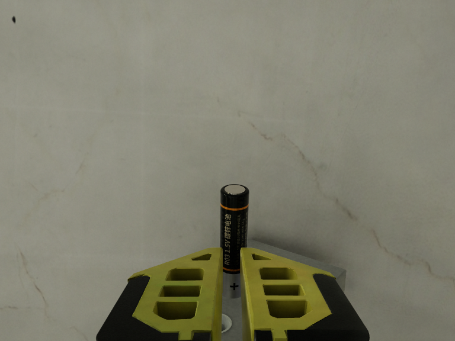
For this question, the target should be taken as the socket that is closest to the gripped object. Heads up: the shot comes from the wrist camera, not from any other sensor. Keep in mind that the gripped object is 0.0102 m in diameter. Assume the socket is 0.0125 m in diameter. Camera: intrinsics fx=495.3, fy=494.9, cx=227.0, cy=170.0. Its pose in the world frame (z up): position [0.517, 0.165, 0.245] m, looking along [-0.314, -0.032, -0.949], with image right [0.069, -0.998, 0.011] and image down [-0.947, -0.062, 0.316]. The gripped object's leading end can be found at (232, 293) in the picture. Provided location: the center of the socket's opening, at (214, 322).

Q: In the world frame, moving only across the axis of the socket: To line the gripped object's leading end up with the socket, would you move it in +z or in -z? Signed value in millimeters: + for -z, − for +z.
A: 3.4
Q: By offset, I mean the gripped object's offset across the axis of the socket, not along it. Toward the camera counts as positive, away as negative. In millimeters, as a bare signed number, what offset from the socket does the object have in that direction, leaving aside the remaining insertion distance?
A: 3.3
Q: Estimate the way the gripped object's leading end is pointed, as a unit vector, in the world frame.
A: [-0.99, -0.05, -0.09]
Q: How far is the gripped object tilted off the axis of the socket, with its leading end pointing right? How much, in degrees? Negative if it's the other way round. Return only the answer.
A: 0
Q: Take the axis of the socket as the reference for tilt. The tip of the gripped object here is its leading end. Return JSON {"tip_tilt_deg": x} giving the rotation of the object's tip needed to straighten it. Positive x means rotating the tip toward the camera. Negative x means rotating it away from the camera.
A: {"tip_tilt_deg": 5}
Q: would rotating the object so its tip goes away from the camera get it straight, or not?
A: no
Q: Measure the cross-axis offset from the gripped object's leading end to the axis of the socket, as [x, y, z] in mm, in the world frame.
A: [-0.4, 7.0, -3.4]
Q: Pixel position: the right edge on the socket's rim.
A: (229, 322)
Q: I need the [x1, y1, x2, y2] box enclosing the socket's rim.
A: [198, 313, 229, 332]
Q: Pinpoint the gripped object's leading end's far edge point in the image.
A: (232, 285)
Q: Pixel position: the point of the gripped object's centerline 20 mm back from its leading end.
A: (233, 249)
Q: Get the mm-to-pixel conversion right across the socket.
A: 2.5
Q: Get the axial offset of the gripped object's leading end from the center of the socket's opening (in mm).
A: 15.7
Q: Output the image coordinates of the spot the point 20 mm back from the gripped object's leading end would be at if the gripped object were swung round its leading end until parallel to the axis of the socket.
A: (233, 246)
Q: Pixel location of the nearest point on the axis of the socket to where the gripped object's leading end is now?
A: (214, 288)
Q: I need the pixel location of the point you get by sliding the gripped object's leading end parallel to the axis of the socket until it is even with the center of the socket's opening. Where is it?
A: (231, 327)
